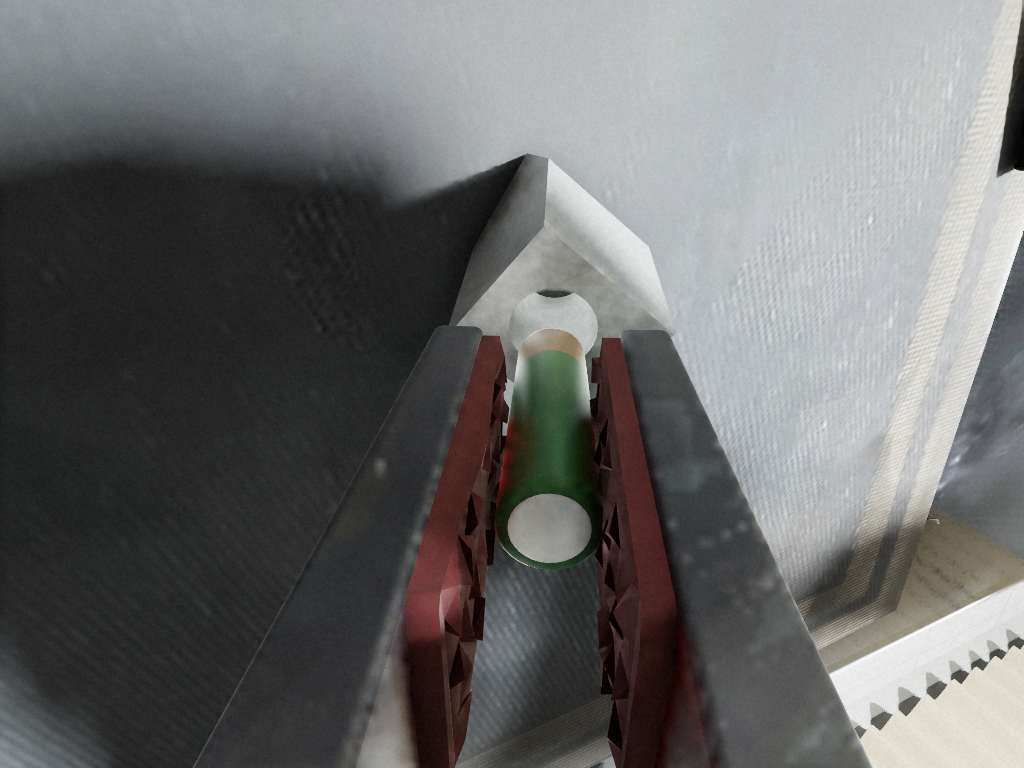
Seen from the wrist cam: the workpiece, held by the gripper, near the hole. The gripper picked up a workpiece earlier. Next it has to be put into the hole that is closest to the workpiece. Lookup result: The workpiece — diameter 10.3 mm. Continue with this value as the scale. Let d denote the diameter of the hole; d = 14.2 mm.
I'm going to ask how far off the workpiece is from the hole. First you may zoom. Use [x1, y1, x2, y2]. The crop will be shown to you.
[400, 230, 720, 550]
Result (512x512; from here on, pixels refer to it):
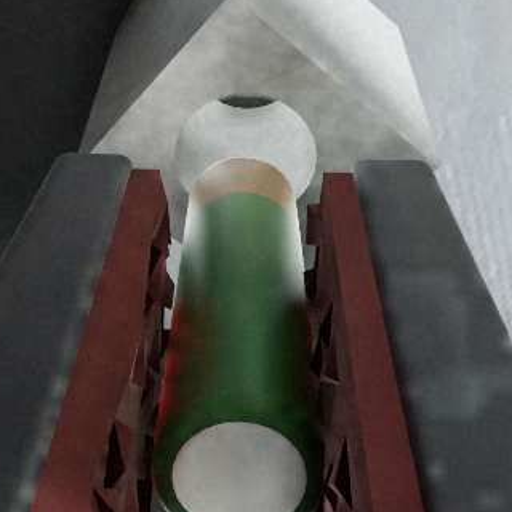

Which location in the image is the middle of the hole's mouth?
[245, 158]

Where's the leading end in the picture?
[242, 201]

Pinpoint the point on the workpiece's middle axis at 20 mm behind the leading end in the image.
[241, 291]

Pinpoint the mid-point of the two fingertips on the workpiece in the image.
[238, 270]

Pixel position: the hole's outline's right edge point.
[316, 160]

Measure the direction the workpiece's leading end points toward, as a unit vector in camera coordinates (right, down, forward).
[0.06, -0.40, 0.91]

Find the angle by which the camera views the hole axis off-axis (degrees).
28°

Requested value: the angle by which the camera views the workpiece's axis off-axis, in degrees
21°

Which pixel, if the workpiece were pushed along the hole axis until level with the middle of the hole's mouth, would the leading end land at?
[242, 177]

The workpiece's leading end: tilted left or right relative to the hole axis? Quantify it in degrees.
0°

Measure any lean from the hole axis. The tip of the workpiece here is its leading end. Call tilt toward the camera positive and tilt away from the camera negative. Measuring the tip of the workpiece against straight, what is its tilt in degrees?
-10°

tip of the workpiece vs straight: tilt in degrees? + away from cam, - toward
+10°

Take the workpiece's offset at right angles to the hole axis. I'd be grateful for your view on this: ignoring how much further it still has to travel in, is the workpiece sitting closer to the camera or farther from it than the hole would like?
farther

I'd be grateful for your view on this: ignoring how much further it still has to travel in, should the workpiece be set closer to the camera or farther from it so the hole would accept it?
closer
